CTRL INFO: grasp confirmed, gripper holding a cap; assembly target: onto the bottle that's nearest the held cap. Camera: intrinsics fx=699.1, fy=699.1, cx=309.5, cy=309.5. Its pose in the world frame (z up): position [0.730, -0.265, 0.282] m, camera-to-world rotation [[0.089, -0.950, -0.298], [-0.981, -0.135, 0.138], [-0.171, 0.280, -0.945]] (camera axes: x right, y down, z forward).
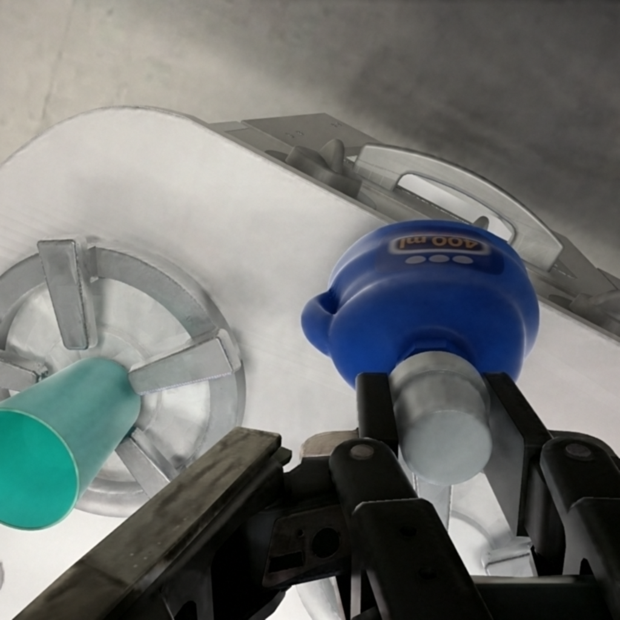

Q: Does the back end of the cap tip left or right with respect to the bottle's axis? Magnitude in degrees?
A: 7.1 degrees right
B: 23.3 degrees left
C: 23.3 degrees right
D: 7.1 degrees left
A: A

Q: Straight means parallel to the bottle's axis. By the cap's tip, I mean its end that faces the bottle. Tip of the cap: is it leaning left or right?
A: Left.

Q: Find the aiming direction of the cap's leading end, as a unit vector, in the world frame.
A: [0.04, 0.13, -0.99]

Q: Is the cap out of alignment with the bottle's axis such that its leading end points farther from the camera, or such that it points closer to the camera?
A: closer

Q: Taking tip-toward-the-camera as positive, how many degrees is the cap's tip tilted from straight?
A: 3.1 degrees

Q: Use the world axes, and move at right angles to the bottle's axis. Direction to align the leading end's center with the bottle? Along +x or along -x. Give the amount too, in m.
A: -x, 0.0001 m

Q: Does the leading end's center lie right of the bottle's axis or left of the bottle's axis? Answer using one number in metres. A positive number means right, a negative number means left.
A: 0.0002

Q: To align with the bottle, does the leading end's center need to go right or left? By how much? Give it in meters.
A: left, 0.0002 m

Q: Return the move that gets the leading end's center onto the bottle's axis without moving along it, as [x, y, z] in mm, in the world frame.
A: [-0.1, 0.2, 0.0]

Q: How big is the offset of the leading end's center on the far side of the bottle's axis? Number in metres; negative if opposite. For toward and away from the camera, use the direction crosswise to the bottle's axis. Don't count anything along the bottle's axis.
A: -0.0001

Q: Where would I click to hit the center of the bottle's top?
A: (432, 381)

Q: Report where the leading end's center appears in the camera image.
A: (433, 397)

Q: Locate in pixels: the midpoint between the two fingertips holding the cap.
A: (430, 409)

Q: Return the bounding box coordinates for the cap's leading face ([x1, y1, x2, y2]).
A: [382, 350, 485, 443]

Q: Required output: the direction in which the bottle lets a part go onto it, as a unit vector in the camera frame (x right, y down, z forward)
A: [0.17, -0.28, 0.94]

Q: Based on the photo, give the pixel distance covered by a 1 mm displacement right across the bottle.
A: 4.0

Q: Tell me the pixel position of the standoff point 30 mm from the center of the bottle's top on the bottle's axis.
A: (431, 434)

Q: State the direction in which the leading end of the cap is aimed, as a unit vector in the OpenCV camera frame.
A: [0.05, -0.33, 0.94]

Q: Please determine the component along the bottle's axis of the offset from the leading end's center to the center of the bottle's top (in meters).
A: 0.0104 m

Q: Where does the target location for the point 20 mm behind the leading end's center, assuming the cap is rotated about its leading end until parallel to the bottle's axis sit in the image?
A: (432, 434)

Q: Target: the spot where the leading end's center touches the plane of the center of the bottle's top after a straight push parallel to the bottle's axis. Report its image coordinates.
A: (433, 381)
